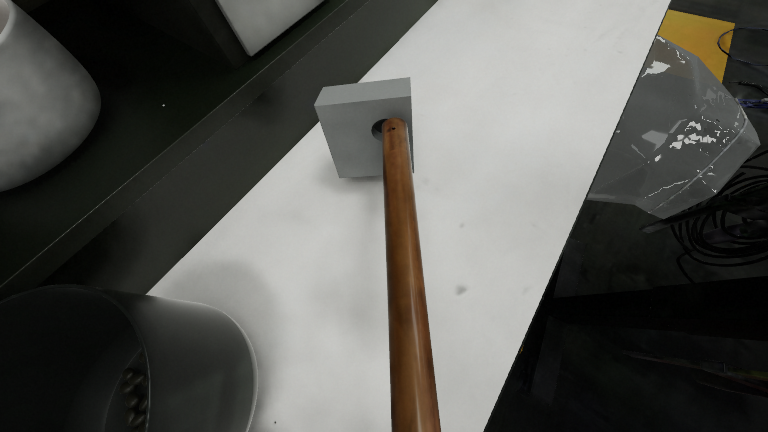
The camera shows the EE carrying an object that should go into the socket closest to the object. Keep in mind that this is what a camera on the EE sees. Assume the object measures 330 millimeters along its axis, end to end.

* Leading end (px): (394, 125)
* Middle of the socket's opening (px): (387, 130)
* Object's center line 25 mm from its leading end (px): (395, 147)
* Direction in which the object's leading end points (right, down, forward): [-0.01, -0.76, 0.65]
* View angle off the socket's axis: 30°
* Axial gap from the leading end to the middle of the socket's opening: 2.3 mm
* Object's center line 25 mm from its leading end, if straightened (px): (393, 147)
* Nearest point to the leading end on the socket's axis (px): (386, 132)
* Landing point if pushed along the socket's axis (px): (394, 123)

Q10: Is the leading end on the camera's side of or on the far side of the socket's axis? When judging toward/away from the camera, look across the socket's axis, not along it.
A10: Camera's side

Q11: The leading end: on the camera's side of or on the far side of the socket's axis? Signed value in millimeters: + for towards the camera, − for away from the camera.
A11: 5.9

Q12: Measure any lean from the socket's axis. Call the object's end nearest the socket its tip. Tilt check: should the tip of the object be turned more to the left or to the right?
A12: right
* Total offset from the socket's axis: 7.5 mm
